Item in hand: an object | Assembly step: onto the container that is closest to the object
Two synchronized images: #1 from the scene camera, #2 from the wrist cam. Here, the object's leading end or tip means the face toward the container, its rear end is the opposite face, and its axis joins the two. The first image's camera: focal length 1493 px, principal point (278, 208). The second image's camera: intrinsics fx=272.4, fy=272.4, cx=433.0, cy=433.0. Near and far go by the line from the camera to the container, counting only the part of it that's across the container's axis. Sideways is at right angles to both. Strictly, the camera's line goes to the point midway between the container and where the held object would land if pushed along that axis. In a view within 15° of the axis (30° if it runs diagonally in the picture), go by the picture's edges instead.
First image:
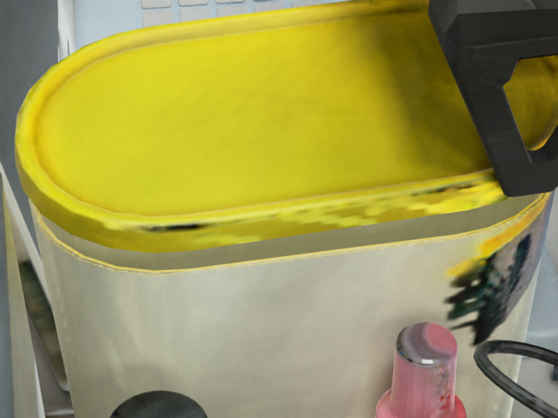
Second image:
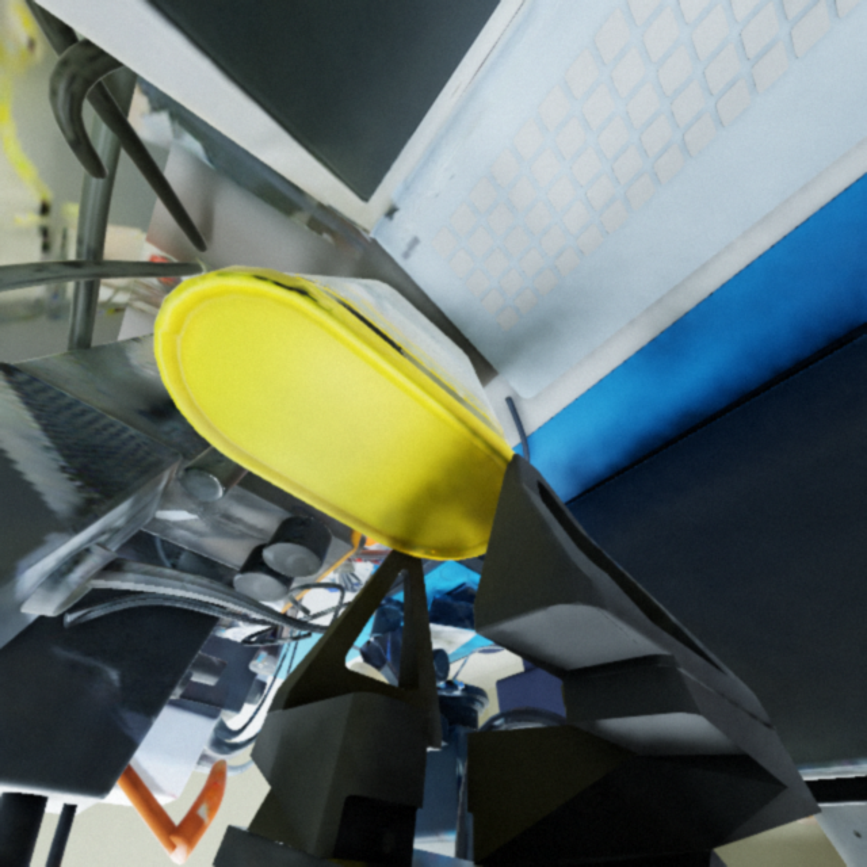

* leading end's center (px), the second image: (367, 445)
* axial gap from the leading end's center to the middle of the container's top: 15.2 mm
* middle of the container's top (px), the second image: (374, 426)
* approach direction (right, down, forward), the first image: [0.01, 0.77, 0.64]
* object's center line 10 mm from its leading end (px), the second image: (360, 459)
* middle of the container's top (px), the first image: (296, 166)
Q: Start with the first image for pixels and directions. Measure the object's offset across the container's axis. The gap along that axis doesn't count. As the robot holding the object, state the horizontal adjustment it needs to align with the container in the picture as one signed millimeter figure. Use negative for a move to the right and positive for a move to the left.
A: +0.9 mm
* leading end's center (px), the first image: (299, 127)
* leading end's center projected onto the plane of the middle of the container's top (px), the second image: (374, 428)
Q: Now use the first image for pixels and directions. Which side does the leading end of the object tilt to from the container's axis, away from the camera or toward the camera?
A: away
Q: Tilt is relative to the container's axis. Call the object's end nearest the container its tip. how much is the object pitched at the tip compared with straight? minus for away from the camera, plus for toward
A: -5°
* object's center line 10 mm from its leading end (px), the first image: (299, 101)
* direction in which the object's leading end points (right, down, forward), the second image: [0.10, -0.56, 0.82]
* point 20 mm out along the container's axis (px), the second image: (365, 449)
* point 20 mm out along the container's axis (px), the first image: (296, 112)
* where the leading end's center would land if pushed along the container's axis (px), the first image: (299, 167)
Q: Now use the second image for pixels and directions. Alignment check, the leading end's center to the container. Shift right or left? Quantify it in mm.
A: left, 0.4 mm
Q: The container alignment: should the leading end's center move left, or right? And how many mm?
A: left, 0.4 mm
